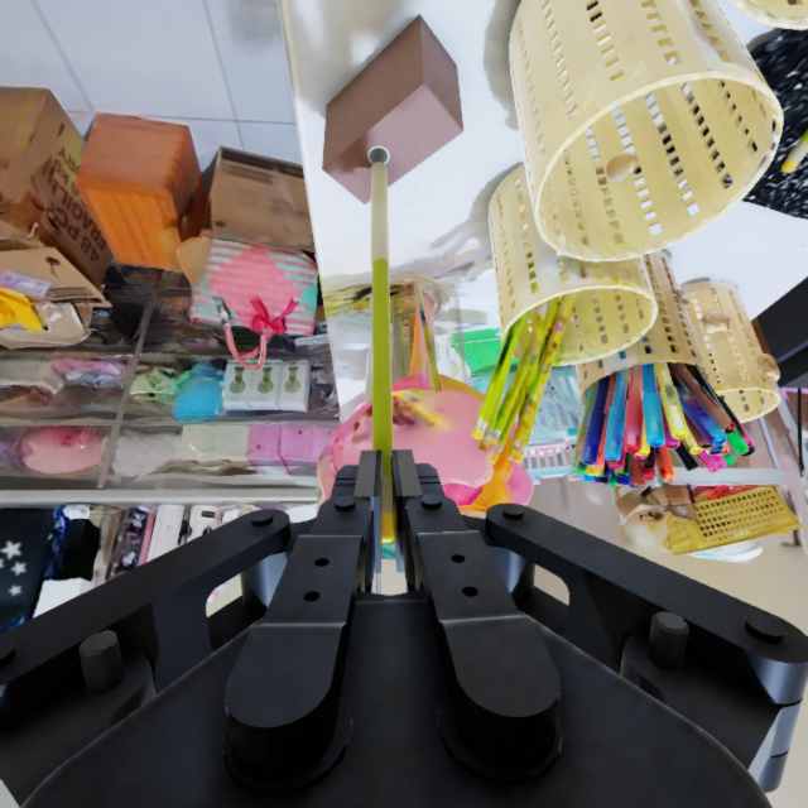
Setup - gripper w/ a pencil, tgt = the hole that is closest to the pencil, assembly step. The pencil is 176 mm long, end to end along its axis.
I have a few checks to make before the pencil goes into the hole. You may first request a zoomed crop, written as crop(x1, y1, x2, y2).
crop(320, 110, 450, 240)
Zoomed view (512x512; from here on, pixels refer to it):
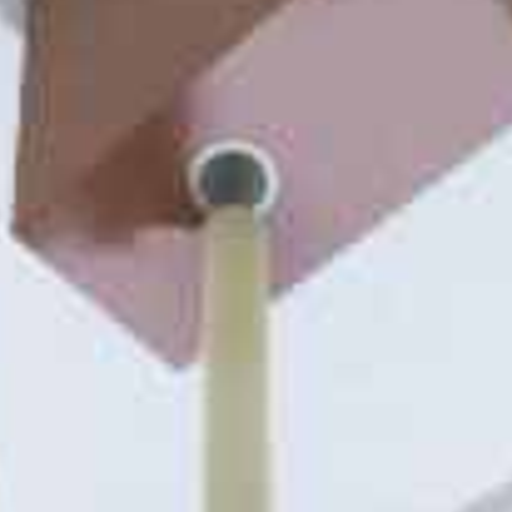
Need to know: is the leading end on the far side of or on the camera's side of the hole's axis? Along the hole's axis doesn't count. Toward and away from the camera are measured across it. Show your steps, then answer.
Leading end at (234, 224), hole at (233, 182)
Gap along the axis ≈ 3.1 mm
Pushed straight in, it lands at (234, 206)
Its miss has a component of 23.7 px away from the camera
Scale that way ≈ 7.22 px/mm
Offset = 23.7 / 7.22 = 3.3 mm
Answer: Far side
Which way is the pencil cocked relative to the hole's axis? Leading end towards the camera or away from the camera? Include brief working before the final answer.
Leading end at (234, 224)
30 mm back along its center line: (237, 394)
If it were straight, that would be at (234, 409)
The difference has a component of 14.4 px towards the camera
At about 6.78 px/mm, that's 14.4 / 6.78 = 2.1 mm
Its tail end leans asin(2.1 / 30) = 4° that way, so its leading end points away from the camera
Answer: Away
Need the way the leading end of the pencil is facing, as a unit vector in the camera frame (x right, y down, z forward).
[-0.03, -0.88, 0.47]
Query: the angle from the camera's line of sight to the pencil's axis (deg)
35
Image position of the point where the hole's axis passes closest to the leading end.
(233, 201)
